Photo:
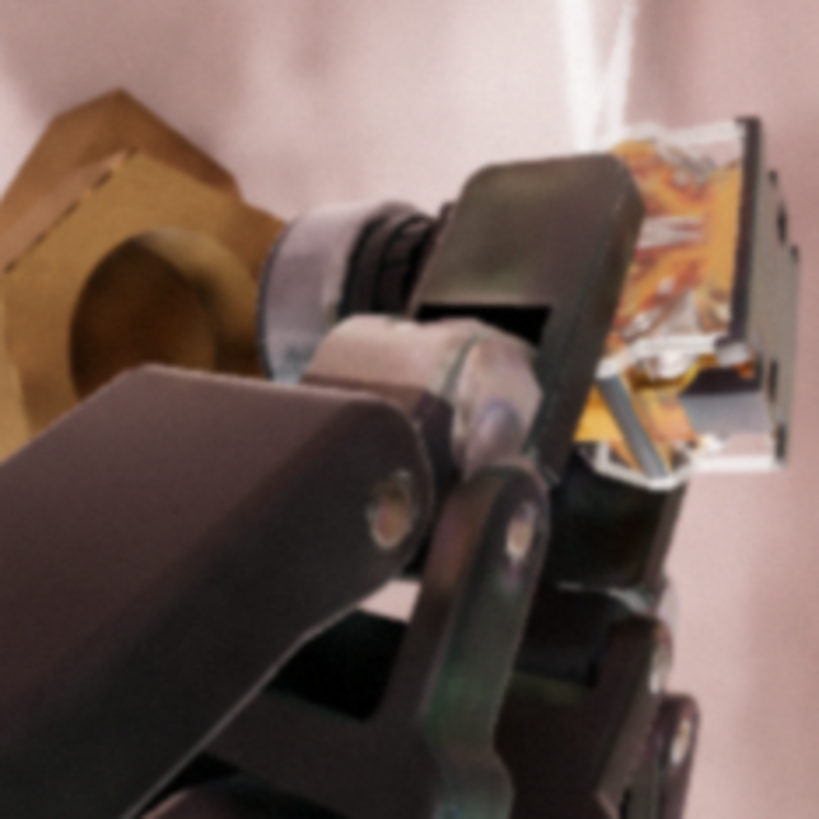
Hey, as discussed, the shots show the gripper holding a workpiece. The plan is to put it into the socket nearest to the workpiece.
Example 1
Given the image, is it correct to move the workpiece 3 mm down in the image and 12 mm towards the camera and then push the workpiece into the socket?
Not yet. Swing the workpiece's back end 3 degrees up in the image and 12 degrees towards the camera, pivoting on its leading end. Then make that move, and slide it straight in.
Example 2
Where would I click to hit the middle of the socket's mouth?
(179, 352)
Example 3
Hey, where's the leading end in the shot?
(319, 323)
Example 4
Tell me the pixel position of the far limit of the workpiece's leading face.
(379, 317)
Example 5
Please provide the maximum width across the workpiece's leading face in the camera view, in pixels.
220 px
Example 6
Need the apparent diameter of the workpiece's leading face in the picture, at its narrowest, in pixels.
132 px
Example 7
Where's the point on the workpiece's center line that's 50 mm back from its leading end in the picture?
(645, 305)
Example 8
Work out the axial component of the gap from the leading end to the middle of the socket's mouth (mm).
20 mm
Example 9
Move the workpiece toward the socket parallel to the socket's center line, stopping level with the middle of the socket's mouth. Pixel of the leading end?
(238, 331)
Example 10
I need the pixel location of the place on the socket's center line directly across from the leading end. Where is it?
(258, 347)
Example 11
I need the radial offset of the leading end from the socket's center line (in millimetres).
12 mm
